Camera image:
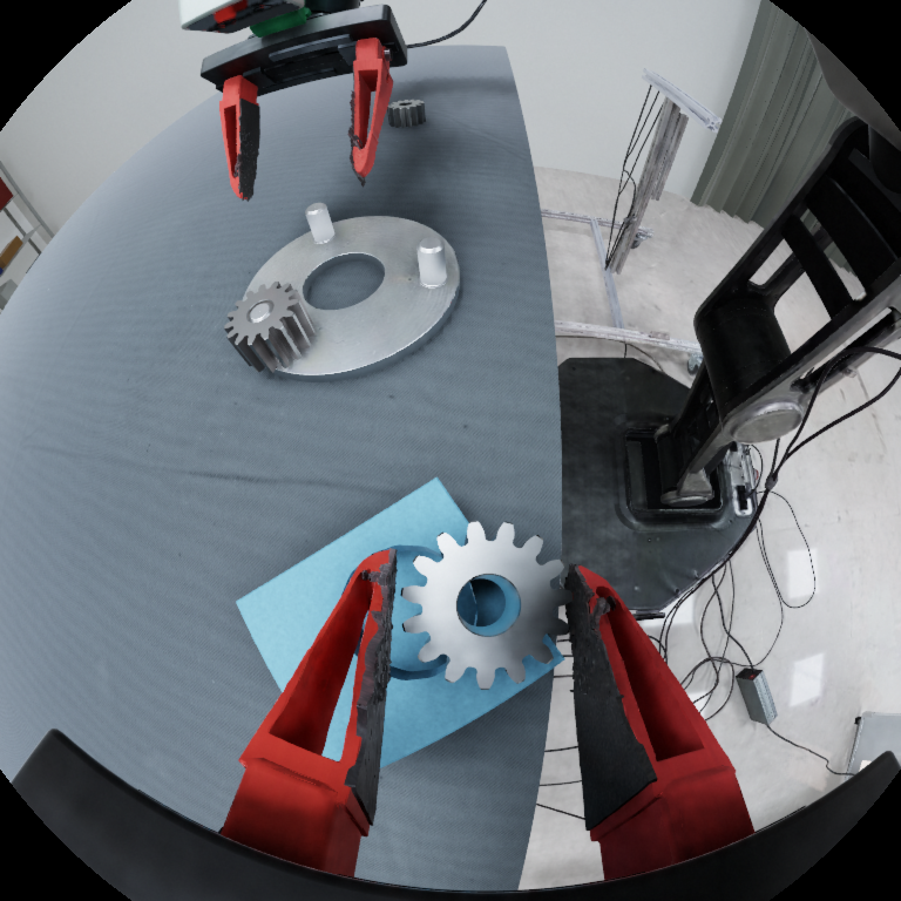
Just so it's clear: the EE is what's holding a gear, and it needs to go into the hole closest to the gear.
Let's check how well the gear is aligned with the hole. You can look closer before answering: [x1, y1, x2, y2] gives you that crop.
[240, 390, 730, 880]
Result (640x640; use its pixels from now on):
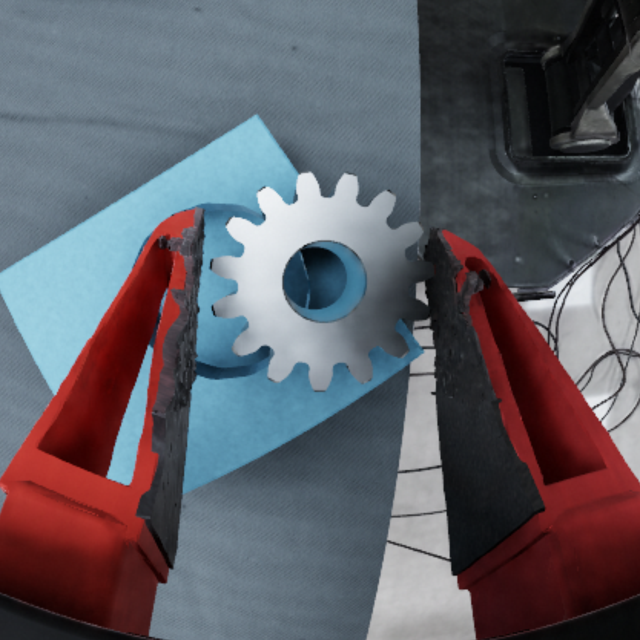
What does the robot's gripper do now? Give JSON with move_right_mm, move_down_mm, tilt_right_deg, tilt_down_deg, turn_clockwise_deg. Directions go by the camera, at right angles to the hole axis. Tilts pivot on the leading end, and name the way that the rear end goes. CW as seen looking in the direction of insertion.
{"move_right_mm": -23.0, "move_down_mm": 3.5, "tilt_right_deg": -2, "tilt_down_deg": 0, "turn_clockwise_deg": 0}
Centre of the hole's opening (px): [217, 291]
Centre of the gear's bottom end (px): [314, 278]
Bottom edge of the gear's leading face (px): [315, 366]
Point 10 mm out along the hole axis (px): [211, 293]
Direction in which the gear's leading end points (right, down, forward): [0.01, 0.37, 0.93]
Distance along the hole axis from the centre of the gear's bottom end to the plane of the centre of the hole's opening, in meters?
Hard to tell from nearly end-on: roughly 0.0000 to 0.0130 m. A side view would help.
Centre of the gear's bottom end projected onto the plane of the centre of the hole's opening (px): [314, 278]
